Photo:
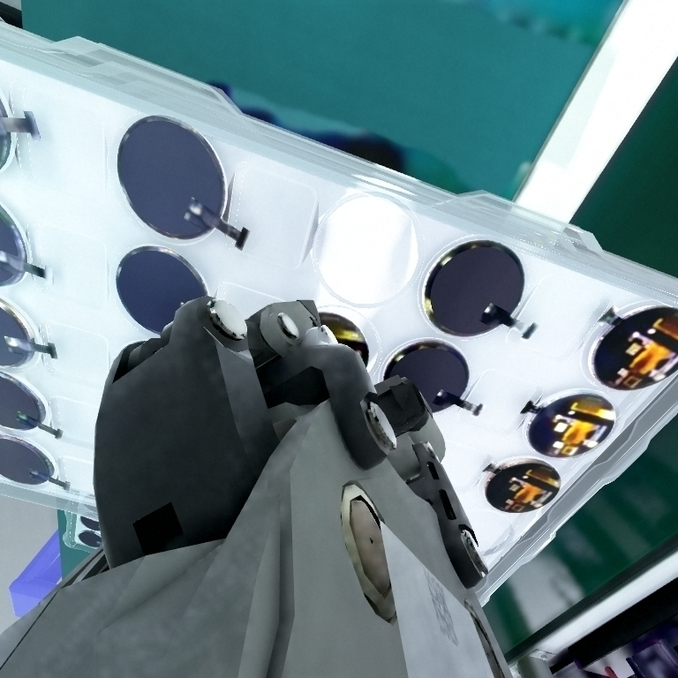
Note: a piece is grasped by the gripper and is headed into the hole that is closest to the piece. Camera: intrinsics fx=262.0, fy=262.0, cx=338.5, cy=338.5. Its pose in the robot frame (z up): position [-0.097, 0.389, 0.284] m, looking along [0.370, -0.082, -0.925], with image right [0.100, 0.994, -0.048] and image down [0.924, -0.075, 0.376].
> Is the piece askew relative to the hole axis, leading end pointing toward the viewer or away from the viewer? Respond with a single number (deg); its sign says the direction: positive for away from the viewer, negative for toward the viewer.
+1

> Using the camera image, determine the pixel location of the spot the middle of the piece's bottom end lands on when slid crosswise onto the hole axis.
[332, 356]

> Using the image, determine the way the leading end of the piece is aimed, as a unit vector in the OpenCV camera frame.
[-0.01, -0.37, 0.93]

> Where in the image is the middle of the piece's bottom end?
[322, 354]

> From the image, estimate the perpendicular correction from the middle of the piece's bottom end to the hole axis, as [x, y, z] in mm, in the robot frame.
[1.6, 4.7, 0.0]

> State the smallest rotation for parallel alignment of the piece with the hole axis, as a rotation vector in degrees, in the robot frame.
[3, 0, 0]

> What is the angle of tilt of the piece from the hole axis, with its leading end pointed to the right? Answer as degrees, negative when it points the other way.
-3

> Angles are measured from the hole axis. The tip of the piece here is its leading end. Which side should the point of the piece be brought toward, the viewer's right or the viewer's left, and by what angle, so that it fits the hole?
The viewer's right, 3°

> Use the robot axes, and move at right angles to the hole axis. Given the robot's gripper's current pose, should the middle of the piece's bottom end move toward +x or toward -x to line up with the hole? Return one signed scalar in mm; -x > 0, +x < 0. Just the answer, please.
-2

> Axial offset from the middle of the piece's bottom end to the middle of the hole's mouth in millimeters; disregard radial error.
6 mm

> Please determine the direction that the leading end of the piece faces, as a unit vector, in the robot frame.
[0.00, -0.06, -1.00]

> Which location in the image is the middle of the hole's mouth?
[333, 351]

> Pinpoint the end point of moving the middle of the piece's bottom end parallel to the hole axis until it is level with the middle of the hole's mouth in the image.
[324, 349]

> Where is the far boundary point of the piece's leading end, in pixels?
[315, 392]
